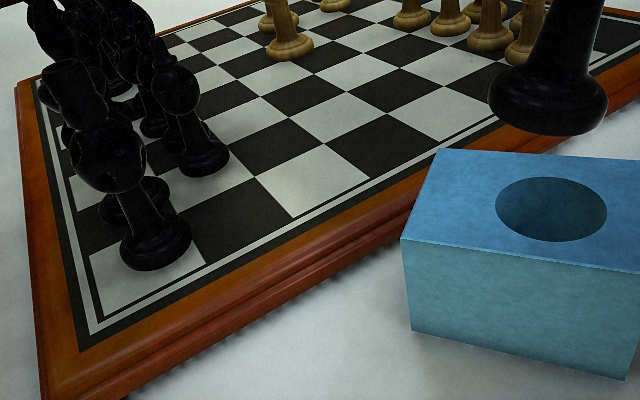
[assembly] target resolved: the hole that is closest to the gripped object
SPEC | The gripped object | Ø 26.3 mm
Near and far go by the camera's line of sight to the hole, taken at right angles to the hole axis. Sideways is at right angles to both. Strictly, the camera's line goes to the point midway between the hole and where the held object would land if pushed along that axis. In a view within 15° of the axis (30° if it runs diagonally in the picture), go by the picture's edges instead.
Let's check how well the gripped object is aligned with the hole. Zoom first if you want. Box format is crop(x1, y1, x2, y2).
crop(280, 0, 640, 360)
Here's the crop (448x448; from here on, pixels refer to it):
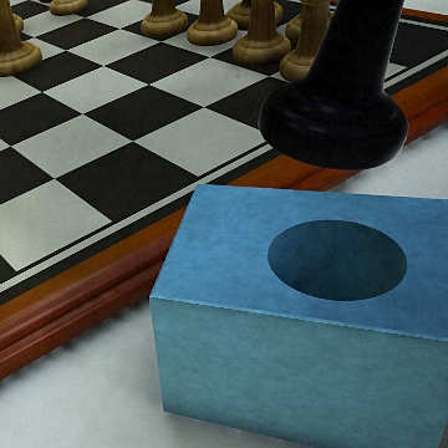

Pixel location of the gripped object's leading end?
(325, 136)

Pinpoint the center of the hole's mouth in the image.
(334, 257)

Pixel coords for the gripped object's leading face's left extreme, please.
(257, 124)

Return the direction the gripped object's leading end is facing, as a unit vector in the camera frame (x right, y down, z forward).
[0.00, 0.77, 0.64]

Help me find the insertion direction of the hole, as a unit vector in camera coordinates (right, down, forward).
[0.19, 0.78, 0.60]

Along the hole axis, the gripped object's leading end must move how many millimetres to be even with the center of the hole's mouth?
31.0 mm

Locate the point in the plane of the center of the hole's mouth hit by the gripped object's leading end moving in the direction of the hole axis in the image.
(313, 258)

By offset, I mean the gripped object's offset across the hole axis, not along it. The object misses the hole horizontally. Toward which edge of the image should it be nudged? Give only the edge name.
right
